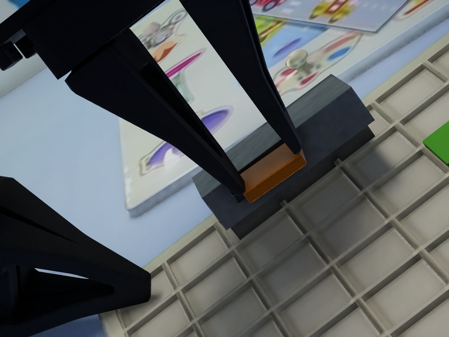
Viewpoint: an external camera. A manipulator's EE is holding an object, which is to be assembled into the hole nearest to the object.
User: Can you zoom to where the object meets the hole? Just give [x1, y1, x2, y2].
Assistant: [190, 100, 330, 240]
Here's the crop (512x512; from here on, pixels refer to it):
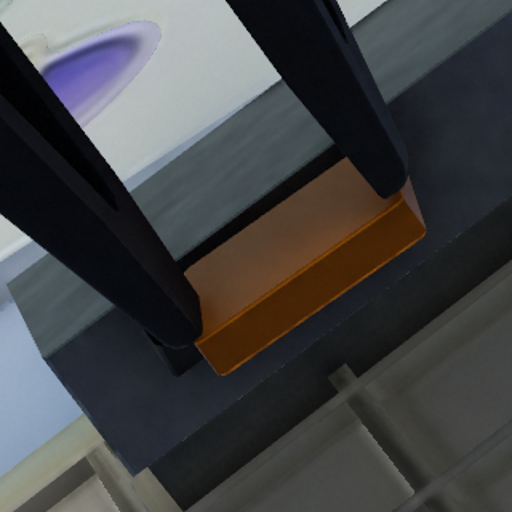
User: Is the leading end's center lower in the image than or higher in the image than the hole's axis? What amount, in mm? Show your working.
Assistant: Leading end at (293, 218), hole at (262, 277)
Gap along the axis ≈ 4.7 mm
Pushed straight in, it lands at (287, 210)
Its miss has a component of 66.3 px toward the top of the picture
Scale that way ≈ 9.16 px/mm
Offset = 66.3 / 9.16 = 7.2 mm
=> 7.2 mm higher
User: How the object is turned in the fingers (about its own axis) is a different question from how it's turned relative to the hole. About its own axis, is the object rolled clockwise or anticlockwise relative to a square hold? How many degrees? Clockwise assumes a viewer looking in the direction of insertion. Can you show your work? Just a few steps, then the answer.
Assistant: Across its leading end, its midline runs from (194, 288) to (393, 148)
Square in the fingers, that would run from (196, 290) to (392, 146)
So it's rolled about 1° clockwise
=> 1° clockwise
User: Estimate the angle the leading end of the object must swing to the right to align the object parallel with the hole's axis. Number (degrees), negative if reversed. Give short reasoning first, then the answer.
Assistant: Leading end at (293, 218)
20 mm back along its center line: (306, 272)
If it were straight, that would be at (324, 255)
The difference has a component of 17.1 px to the left
At about 9.64 px/mm, that's 17.1 / 9.64 = 1.8 mm
Its rear end leans asin(1.8 / 20) = 5° that way, so its leading end points to the right
=> -5
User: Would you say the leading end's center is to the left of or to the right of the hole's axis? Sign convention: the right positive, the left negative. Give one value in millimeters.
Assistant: +2.6
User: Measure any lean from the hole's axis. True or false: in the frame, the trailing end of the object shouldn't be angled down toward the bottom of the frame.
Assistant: True
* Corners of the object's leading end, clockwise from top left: (181, 271), (381, 131), (406, 165), (207, 305)
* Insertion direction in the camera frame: [-0.12, -0.20, 0.97]
